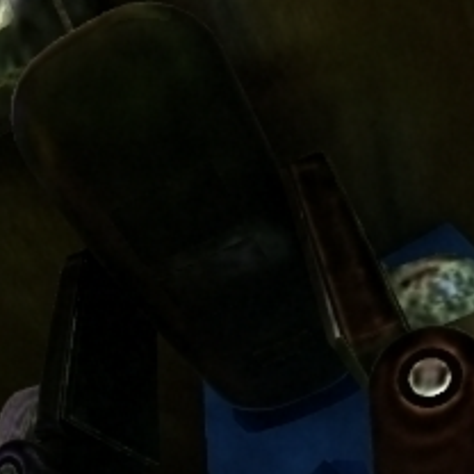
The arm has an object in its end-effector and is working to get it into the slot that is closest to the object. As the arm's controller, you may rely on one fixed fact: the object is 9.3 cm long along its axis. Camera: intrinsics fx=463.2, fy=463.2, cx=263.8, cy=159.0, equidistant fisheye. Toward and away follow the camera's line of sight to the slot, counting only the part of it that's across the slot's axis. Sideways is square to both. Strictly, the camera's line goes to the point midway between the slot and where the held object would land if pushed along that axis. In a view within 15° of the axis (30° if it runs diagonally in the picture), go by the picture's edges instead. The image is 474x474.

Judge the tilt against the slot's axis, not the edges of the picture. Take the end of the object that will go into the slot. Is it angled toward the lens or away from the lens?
Away from the lens
